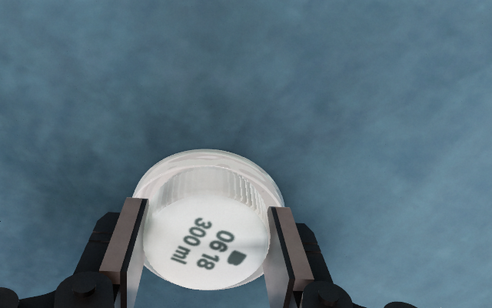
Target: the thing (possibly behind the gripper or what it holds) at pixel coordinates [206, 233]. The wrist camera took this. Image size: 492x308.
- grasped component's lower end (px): (207, 213)
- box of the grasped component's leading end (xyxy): [151, 165, 262, 255]
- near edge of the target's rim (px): (215, 167)
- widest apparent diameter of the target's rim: 158 px
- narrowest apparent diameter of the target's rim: 120 px
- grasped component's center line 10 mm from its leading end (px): (207, 231)
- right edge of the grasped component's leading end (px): (262, 217)
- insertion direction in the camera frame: [0.00, -0.50, 0.86]
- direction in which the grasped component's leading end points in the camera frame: [-0.07, -0.49, 0.87]
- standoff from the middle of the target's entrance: 2.4 mm
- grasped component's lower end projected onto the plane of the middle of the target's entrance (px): (208, 209)
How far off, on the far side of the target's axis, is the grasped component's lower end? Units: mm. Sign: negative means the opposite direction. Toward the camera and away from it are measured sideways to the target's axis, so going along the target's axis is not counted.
-11.5
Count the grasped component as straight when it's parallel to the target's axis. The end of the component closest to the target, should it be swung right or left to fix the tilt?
It should be swung right.
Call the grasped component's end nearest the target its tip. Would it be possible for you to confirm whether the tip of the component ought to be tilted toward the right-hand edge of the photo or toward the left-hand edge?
It ought to be tilted toward the right-hand edge.
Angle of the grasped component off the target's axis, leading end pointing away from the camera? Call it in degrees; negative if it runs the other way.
+1.5
